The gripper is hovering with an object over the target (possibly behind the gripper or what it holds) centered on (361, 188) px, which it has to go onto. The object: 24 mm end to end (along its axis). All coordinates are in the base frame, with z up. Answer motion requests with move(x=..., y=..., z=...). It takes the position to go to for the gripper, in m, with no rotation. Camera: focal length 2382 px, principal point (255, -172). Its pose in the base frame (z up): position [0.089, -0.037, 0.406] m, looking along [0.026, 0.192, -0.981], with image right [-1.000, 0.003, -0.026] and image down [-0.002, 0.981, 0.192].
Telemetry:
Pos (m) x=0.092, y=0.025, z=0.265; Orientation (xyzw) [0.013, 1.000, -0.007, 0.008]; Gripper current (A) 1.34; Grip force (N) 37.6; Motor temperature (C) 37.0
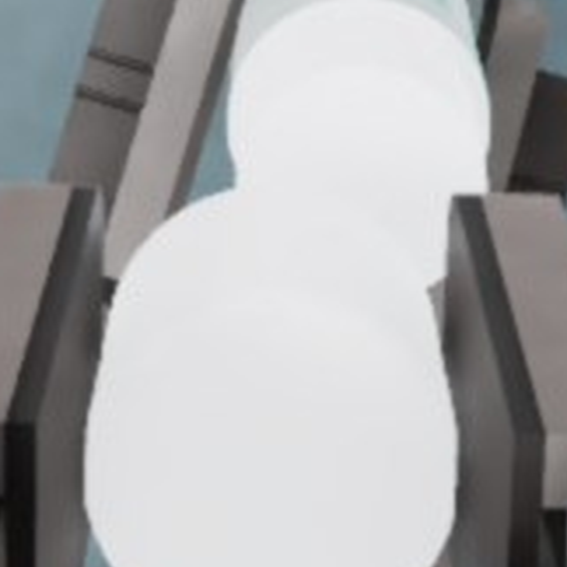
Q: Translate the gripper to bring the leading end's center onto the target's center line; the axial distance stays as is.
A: move(x=0.085, y=0.021, z=0.265)

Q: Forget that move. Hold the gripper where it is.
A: move(x=0.092, y=0.025, z=0.265)
